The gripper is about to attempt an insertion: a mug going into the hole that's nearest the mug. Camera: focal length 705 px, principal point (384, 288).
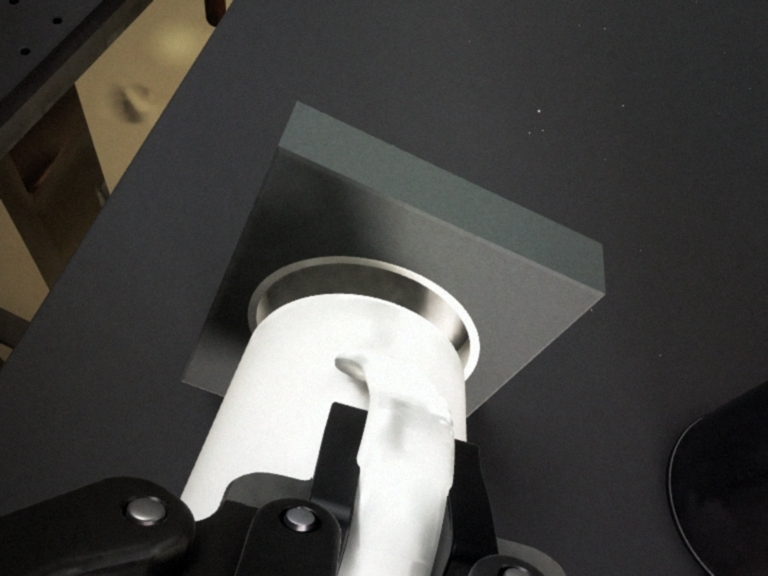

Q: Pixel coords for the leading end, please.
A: (356, 368)
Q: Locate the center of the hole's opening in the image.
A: (362, 339)
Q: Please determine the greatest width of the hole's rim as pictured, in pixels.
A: 217
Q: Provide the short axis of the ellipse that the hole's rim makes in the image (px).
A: 132
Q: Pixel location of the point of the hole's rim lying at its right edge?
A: (467, 363)
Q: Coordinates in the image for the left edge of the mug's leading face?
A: (251, 346)
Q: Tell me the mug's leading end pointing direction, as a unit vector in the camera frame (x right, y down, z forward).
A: [0.13, -0.68, 0.72]
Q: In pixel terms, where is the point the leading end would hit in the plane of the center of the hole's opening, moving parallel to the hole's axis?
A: (364, 333)
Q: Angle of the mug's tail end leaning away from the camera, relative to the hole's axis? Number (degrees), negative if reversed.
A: -4
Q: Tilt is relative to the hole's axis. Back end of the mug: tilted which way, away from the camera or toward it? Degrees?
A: Toward the camera, 4°
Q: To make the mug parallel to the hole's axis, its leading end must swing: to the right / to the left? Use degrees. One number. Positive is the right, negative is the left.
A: 1
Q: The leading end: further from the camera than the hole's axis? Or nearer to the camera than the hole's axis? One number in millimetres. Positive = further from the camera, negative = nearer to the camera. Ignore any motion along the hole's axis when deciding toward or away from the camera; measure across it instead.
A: -3.4
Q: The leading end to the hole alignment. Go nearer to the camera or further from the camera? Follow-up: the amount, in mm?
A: 3.4 mm further
